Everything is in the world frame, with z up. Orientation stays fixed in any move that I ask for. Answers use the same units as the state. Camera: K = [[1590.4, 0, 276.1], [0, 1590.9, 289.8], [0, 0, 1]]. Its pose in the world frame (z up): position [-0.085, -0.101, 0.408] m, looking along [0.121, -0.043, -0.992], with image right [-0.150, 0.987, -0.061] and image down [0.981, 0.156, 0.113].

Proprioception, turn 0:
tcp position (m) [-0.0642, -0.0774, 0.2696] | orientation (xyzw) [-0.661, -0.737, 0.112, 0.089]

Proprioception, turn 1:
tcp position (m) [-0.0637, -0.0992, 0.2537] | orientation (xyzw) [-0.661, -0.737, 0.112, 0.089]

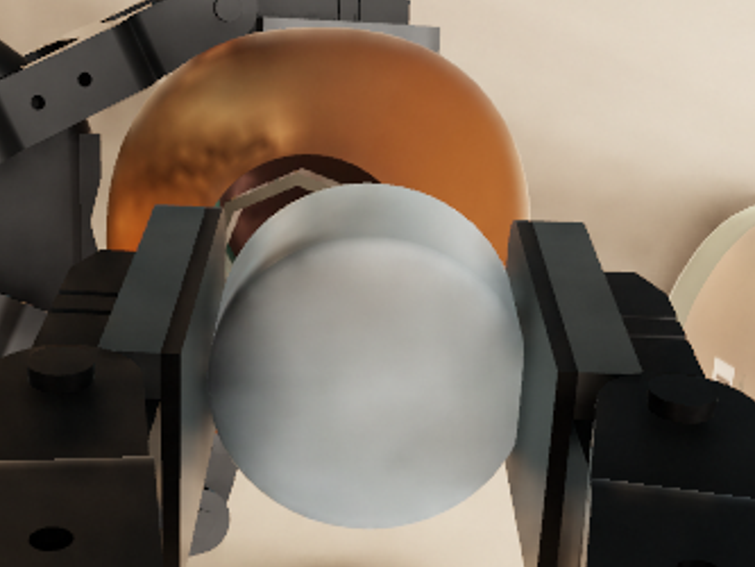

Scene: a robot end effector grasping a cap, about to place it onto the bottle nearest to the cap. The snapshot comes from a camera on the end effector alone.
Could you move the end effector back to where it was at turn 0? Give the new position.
[-0.0642, -0.0774, 0.2696]
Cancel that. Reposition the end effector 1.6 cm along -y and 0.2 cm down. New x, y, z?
[-0.0637, -0.1152, 0.2517]
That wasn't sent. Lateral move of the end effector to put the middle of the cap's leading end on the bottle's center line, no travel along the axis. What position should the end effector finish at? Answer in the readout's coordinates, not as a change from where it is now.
[-0.0638, -0.1078, 0.2537]
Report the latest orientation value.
[-0.661, -0.737, 0.112, 0.089]
